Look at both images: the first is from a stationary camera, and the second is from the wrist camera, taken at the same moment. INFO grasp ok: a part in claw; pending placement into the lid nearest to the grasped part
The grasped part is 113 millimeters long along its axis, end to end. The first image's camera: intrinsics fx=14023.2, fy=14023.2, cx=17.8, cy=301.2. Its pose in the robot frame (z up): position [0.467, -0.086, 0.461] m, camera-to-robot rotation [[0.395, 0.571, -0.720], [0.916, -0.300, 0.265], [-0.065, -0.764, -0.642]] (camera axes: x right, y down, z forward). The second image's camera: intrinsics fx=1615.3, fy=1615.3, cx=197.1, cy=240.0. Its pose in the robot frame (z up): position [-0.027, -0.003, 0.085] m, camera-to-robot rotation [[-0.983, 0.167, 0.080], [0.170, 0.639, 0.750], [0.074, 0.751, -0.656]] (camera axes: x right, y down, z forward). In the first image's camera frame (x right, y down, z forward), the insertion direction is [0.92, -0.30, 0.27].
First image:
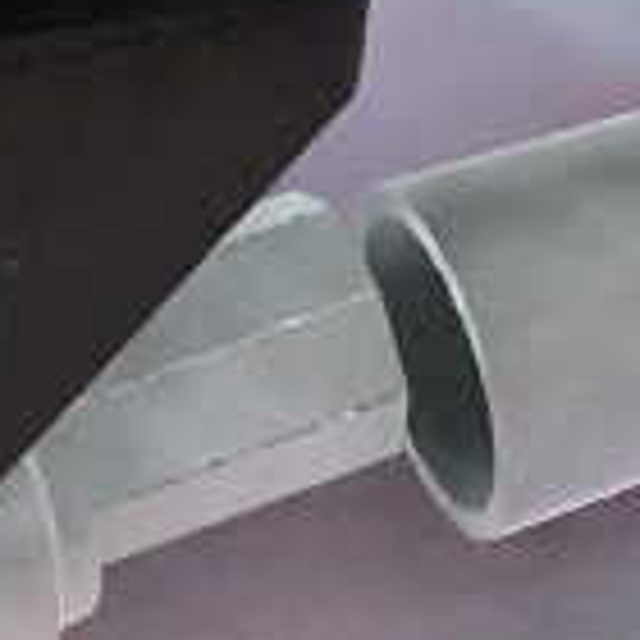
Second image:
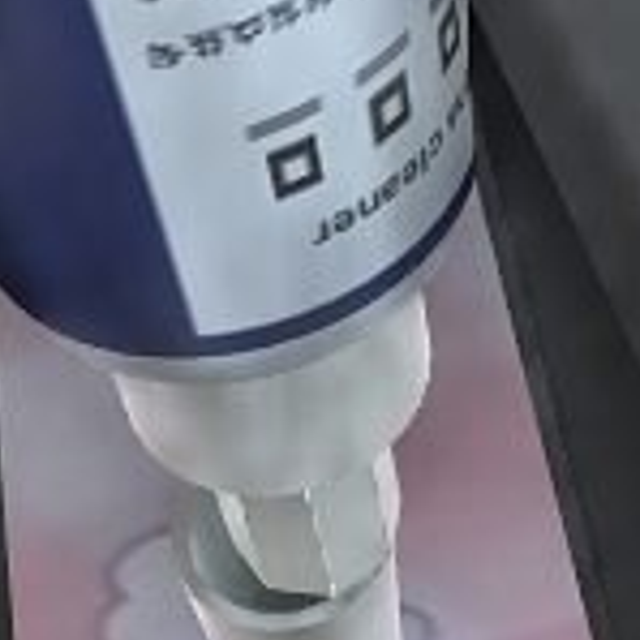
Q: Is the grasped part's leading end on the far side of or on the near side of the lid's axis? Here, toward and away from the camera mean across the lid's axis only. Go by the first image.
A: far side
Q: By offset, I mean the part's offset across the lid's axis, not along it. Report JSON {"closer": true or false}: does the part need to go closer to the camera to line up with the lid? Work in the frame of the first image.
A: {"closer": true}
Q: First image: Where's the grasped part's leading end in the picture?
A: (348, 320)
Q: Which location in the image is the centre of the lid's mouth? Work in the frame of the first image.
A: (429, 363)
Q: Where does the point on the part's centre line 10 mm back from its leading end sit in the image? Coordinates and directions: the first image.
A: (164, 388)
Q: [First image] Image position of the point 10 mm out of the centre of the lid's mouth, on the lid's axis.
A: (243, 425)
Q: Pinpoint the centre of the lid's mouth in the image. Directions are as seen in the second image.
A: (280, 528)
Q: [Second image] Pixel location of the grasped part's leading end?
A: (316, 521)
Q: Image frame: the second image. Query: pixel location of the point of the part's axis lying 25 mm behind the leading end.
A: (266, 331)
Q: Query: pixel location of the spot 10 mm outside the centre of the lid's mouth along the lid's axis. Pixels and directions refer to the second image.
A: (263, 464)
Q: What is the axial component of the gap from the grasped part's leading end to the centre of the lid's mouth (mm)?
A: 3
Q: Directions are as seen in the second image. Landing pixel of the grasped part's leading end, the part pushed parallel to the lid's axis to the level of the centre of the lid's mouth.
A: (320, 539)
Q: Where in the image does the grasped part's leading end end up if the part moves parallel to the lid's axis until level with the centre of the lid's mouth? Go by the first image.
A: (401, 303)
